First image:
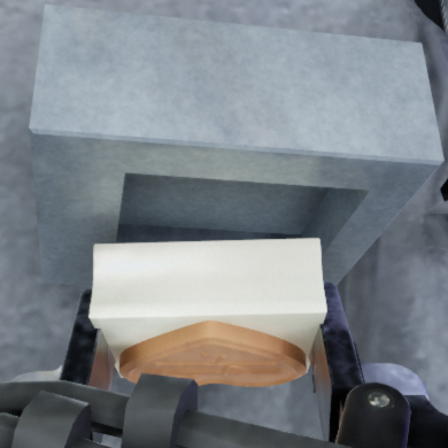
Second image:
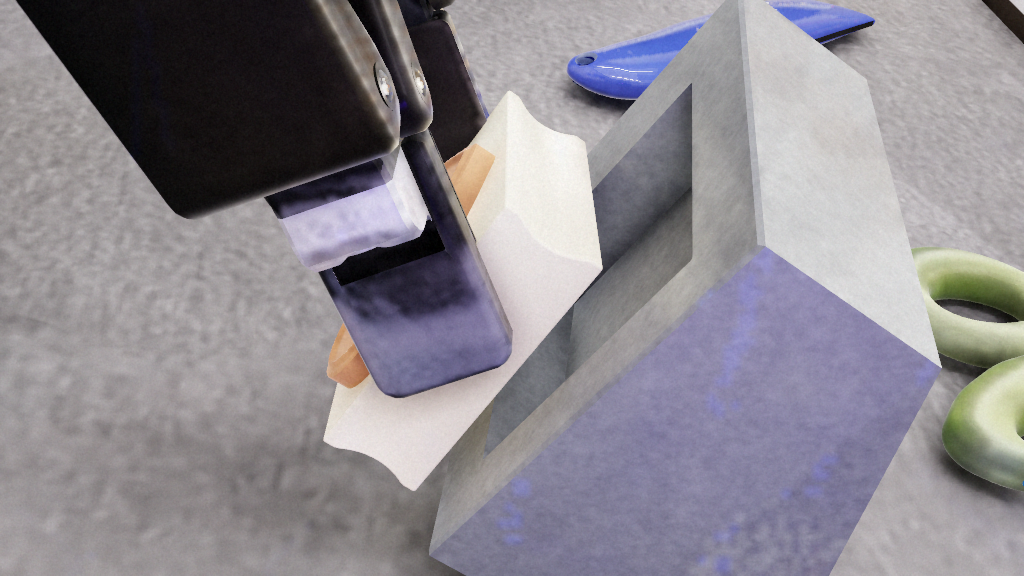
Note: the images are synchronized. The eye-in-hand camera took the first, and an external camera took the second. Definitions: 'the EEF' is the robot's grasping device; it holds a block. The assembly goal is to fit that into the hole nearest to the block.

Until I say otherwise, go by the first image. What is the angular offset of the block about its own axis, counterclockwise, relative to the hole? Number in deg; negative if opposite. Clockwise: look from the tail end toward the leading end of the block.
11
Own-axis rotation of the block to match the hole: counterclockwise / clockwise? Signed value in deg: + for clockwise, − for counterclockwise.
11
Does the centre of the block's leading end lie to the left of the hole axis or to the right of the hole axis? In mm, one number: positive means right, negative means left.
-4.7
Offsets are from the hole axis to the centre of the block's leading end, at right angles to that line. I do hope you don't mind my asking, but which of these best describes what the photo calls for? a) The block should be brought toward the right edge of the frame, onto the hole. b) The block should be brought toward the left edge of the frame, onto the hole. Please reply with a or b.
a
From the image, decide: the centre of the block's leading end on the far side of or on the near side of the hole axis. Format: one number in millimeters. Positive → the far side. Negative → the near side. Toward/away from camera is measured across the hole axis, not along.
17.0
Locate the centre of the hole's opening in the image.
(227, 233)
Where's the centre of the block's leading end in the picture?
(209, 281)
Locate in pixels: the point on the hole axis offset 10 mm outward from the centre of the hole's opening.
(228, 273)
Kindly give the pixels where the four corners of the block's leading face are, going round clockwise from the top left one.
(93, 243), (320, 237), (302, 312), (123, 316)
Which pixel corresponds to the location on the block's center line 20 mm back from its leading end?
(211, 359)
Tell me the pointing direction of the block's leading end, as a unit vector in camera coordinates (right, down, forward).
[-0.01, -0.87, 0.48]
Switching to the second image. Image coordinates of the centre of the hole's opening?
(590, 265)
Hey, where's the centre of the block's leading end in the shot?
(505, 306)
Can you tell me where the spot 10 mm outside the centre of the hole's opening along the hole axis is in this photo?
(542, 233)
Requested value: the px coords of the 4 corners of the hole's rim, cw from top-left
(692, 82), (692, 259), (482, 460), (519, 269)
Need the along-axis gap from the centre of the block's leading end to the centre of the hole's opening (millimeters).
5.4 mm
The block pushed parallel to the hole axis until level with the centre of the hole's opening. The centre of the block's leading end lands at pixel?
(530, 322)
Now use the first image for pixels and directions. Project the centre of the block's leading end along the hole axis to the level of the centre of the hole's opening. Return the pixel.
(209, 262)
